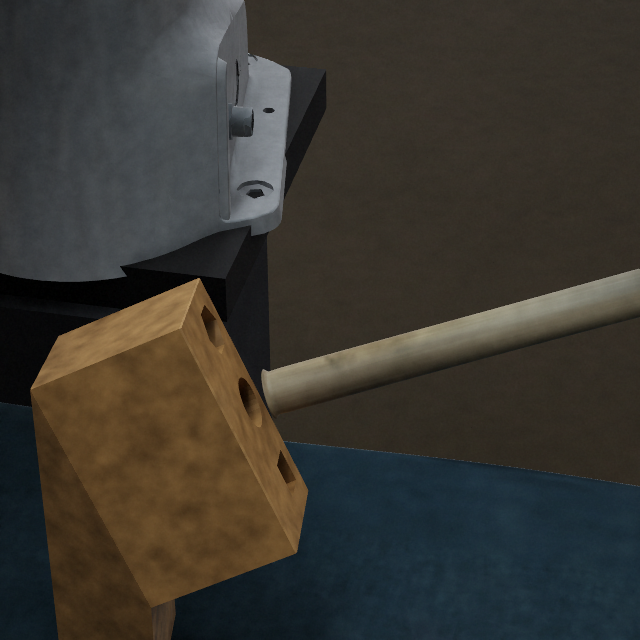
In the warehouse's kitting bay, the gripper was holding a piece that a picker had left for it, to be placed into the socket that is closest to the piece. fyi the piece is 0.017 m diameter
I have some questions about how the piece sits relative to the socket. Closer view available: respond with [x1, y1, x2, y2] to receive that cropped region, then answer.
[170, 200, 480, 510]
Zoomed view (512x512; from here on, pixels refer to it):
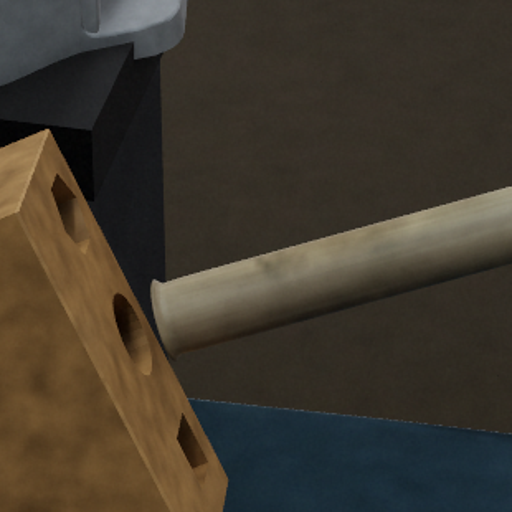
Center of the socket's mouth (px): (132, 334)
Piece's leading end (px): (164, 320)
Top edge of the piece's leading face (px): (153, 279)
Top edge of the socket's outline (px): (116, 292)
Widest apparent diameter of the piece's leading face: 85 px
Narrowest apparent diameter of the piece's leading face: 18 px
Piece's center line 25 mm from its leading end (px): (283, 288)
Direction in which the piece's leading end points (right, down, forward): [-0.95, 0.26, 0.18]
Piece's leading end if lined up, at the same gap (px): (164, 321)
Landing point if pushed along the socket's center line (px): (133, 333)
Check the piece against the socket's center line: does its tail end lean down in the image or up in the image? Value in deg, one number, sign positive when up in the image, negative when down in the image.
-6
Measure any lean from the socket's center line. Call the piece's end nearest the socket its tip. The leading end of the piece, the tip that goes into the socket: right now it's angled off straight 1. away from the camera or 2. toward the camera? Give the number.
2
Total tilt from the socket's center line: 7°
